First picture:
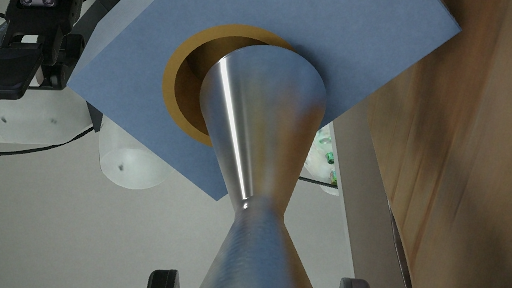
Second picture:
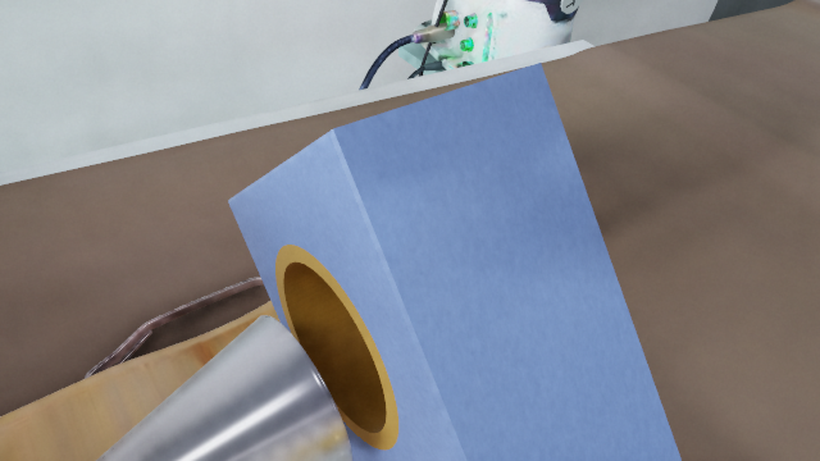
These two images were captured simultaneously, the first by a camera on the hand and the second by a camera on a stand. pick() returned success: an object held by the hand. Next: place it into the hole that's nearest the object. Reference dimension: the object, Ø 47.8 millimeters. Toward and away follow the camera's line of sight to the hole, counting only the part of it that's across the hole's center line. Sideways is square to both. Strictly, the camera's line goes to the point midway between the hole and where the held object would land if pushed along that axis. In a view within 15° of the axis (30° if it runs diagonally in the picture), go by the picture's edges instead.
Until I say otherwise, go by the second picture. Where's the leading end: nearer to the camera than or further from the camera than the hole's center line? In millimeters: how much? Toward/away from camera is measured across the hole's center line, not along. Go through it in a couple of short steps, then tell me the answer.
The second picture: leading end at [301, 397], hole at [330, 347]
The first picture: leading end at [262, 102], hole at [236, 92]
Let g be the gap along the axis, d the offset away from the second picture's camera, and s the offset downward in the second picture
s ≈ 7.4 mm
In the second picture it looks 12.3 mm out along the axis: 0.95 g + 0.3 d - 0.01 s = 12.3
In the first picture it looks 10.2 mm across the axis (right is positive): 0.89 d + 0.46 s = 10.2
Solving: g = 10.6 mm, d = 7.6 mm
Answer: further, 7.6 mm

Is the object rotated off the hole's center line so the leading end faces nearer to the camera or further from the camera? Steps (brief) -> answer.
If it were straight, the object would be seen about 77° from end-on
It's seen about 75° from end-on
Its back end leans 77 - 75 = 2° nearer to the camera, so its leading end points further from the camera
Answer: further
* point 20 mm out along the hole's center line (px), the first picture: [234, 121]
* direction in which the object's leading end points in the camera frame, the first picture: [0.03, -0.59, 0.81]
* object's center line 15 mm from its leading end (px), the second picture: [248, 429]
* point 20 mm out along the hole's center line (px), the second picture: [259, 387]
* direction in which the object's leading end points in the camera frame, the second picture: [0.77, -0.36, 0.53]
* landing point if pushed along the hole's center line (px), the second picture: [336, 377]
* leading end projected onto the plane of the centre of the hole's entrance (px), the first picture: [262, 87]

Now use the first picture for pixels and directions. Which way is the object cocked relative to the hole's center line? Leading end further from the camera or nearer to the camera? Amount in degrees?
further, 1°
